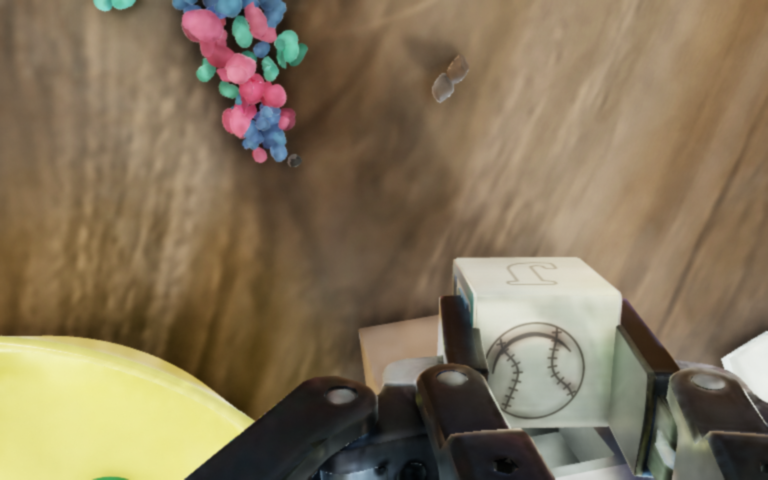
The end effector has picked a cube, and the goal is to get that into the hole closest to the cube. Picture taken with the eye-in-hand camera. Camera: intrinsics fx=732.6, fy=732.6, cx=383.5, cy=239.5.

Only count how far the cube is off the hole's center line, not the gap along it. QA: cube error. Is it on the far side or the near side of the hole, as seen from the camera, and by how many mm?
Far side, 3.9 mm
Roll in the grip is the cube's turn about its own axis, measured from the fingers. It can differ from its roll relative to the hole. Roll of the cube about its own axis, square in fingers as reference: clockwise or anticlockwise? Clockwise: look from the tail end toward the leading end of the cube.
anticlockwise
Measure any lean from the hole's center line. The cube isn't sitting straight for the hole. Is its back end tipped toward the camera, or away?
Away
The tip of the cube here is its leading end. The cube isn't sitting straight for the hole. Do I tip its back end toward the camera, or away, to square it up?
Toward
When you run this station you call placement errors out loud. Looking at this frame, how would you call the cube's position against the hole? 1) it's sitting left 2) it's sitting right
2
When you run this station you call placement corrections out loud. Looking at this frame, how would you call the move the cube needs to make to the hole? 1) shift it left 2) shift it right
1
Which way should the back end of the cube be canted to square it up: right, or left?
It should be canted left.
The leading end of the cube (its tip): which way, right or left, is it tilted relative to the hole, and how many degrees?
Left, 6°
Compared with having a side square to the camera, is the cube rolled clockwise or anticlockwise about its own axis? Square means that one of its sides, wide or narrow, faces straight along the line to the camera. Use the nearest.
anticlockwise
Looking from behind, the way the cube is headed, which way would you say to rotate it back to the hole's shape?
Counterclockwise.
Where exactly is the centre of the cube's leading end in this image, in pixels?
(524, 399)
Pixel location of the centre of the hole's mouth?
(514, 428)
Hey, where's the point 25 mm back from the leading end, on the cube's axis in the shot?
(529, 294)
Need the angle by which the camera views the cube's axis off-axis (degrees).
65 degrees
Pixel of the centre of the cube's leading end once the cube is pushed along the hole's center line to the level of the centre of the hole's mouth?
(525, 418)
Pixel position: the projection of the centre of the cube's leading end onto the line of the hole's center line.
(512, 408)
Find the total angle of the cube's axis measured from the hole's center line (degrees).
8 degrees
